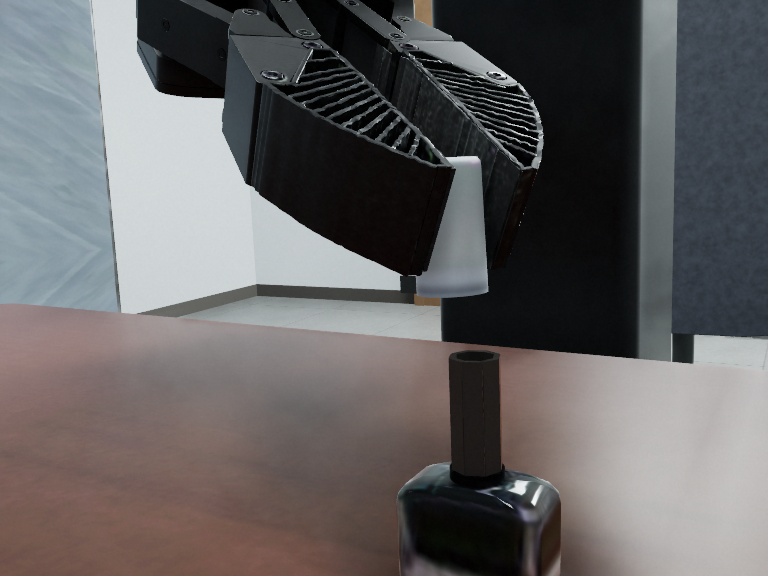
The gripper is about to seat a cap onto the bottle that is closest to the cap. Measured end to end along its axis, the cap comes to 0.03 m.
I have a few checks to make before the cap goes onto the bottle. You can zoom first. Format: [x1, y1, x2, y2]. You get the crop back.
[310, 140, 590, 420]
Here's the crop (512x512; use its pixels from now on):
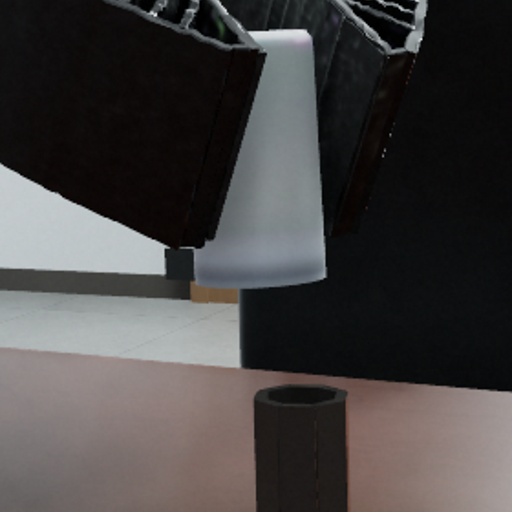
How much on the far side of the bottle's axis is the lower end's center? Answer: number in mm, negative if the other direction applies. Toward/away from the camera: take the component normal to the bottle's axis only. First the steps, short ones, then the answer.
Lower end at [260, 279], bottle at [300, 395]
Gap along the axis ≈ 15.0 mm
Pushed straight on, it lands at [263, 396]
Its miss has a component of 1.0 px closer to the camera
Scale that way ≈ 1.95 px/mm
Offset = 1.0 / 1.95 = 0.5 mm
Answer: -0.5
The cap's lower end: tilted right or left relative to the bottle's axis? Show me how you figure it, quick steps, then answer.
Lower end at [260, 279]
20 mm back along its center line: [251, 117]
If it were straight, that would be at [255, 117]
The difference has a component of 4.7 px left
At about 8.21 px/mm, that's 4.7 / 8.21 = 0.6 mm
Its top leans asin(0.6 / 20) = 2° that way, so its lower end points right
Answer: Right
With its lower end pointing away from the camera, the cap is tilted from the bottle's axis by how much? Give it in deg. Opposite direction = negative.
-2
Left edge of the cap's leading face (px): [195, 282]
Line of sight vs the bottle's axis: 76°
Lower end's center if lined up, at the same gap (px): [297, 277]
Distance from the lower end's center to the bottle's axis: 4.6 mm
